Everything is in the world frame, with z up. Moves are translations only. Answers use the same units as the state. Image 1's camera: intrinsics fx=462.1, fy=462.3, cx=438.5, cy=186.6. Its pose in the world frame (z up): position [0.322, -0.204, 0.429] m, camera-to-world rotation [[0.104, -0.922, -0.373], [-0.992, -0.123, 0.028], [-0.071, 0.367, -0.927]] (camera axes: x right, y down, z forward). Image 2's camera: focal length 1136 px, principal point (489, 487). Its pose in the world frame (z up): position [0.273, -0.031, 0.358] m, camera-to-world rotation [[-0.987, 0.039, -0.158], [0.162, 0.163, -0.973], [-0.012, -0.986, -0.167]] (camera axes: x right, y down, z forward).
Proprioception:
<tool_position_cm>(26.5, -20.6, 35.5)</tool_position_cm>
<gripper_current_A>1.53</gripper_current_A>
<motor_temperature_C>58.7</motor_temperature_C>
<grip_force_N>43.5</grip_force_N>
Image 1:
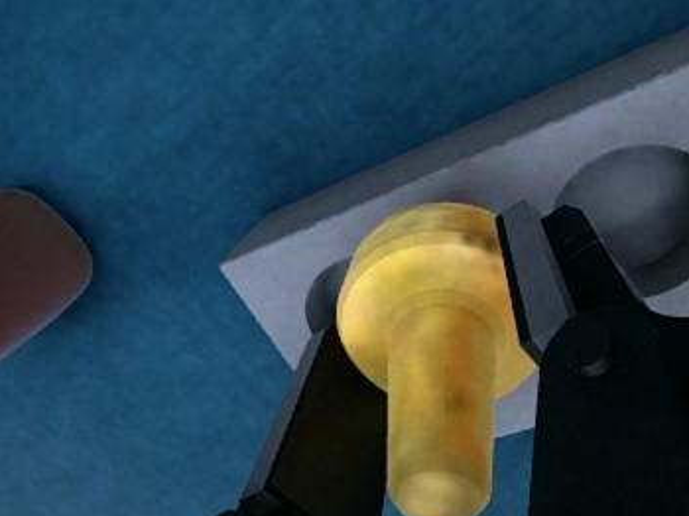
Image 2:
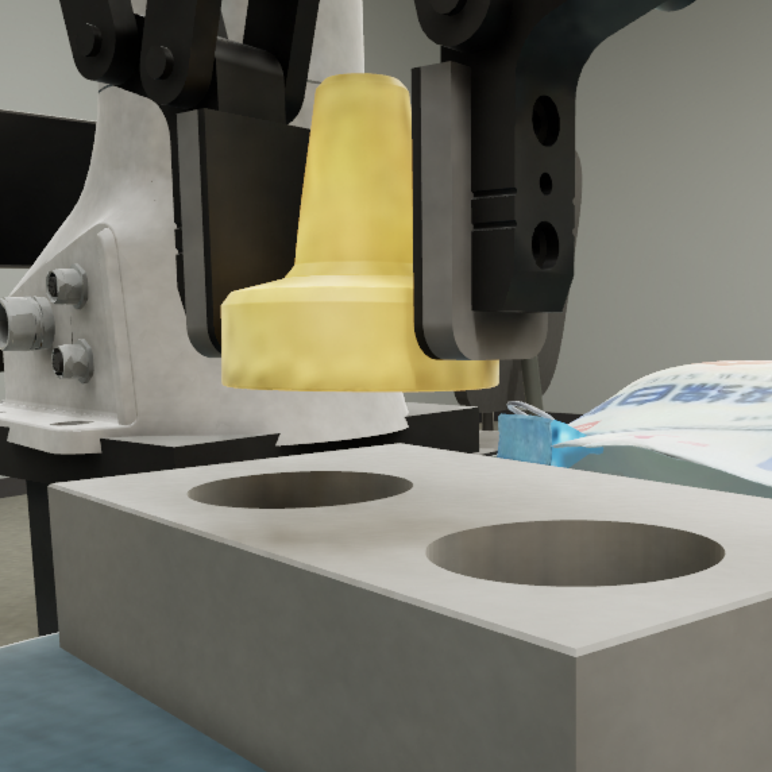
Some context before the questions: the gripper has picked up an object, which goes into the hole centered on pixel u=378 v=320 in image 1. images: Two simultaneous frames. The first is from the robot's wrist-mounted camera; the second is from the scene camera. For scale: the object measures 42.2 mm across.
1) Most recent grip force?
43.5 N
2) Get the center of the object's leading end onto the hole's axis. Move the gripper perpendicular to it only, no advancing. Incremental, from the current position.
(-2.9, 1.7, 0.0)
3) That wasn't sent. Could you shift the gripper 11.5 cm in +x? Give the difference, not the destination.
(11.5, 0.0, 0.0)
